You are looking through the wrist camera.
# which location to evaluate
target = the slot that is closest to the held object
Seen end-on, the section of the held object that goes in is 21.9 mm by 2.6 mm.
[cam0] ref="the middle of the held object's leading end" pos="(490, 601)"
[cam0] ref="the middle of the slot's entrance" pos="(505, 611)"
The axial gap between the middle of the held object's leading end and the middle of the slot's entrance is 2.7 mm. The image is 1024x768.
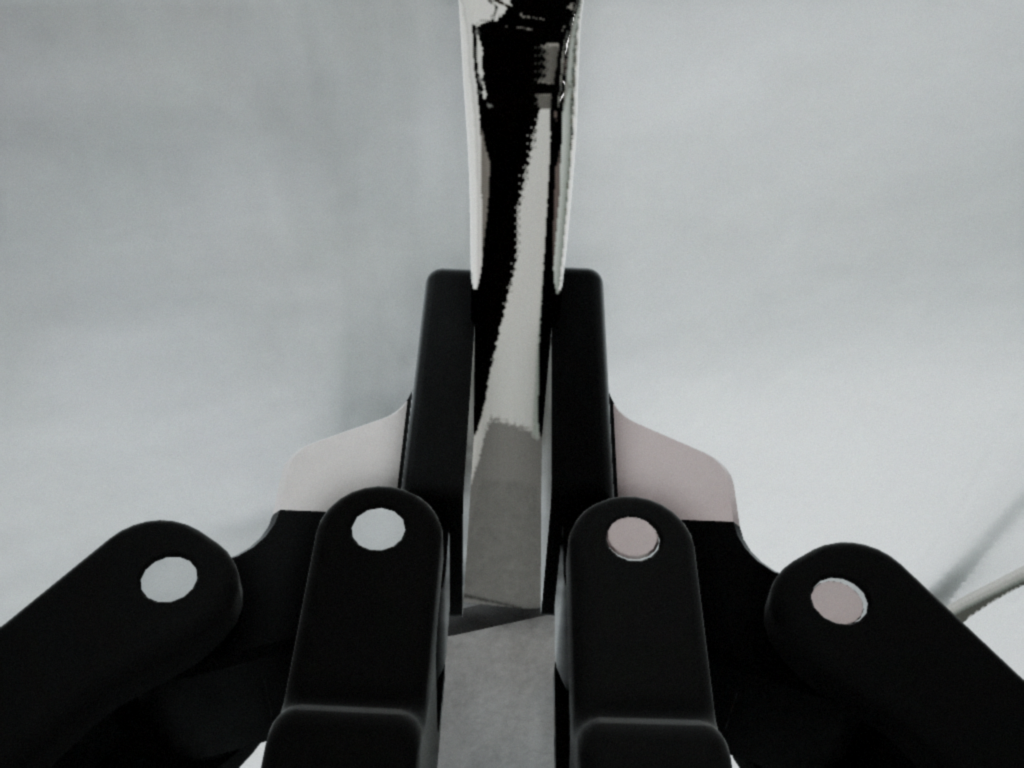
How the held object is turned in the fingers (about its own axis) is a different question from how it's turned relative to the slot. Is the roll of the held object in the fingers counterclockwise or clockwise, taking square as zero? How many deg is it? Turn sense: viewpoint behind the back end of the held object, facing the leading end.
Clockwise, 5°

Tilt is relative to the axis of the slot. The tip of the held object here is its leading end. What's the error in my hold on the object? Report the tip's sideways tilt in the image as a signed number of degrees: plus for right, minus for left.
-7°

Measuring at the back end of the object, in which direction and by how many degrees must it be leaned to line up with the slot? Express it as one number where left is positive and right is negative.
+7°

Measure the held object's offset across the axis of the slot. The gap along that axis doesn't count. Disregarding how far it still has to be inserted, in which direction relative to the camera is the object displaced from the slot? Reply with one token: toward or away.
away

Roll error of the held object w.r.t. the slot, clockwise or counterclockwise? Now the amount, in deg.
Clockwise, 17°

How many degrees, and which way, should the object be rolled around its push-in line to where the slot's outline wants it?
17° counterclockwise.

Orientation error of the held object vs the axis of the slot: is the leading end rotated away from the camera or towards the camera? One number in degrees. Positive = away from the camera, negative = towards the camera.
5

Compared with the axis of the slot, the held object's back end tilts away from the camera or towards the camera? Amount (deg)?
Towards, 5°

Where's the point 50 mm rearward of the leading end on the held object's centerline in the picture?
(495, 425)

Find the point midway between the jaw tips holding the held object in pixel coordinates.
(511, 322)

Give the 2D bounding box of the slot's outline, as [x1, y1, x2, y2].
[434, 586, 576, 636]

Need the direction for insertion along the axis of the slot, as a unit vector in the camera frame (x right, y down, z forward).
[0.12, 0.64, 0.76]

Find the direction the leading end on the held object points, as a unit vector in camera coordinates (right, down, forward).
[-0.03, 0.60, 0.80]

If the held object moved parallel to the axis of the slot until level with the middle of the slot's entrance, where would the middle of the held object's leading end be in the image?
(492, 609)
